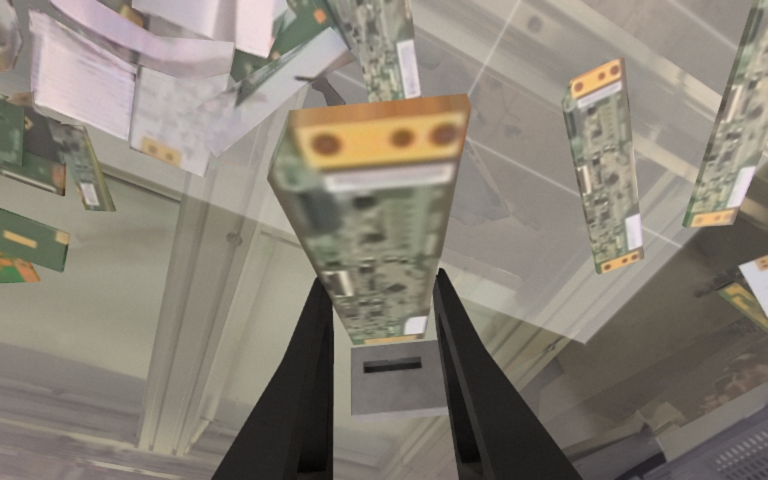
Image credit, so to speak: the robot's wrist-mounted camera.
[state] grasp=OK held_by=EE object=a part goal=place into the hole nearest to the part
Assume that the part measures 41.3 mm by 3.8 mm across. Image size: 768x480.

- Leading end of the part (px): (388, 338)
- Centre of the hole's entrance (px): (392, 364)
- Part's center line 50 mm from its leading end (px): (384, 312)
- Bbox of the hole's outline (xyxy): [363, 356, 422, 373]
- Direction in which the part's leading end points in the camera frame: [0.05, 0.50, 0.86]
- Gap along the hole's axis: 82.1 mm
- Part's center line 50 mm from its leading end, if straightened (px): (382, 298)
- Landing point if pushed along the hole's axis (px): (394, 378)
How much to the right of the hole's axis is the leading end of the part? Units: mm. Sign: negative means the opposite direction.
0.2
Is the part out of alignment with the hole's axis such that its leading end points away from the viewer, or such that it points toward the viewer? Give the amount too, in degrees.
Away, 7.8 degrees
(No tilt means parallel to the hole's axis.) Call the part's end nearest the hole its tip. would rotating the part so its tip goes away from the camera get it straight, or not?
no
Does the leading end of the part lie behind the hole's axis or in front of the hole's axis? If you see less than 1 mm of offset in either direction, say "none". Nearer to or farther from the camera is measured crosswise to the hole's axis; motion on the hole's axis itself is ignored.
In front
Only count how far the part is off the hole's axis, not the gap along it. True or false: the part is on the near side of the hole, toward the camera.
True
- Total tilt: 7.8 degrees
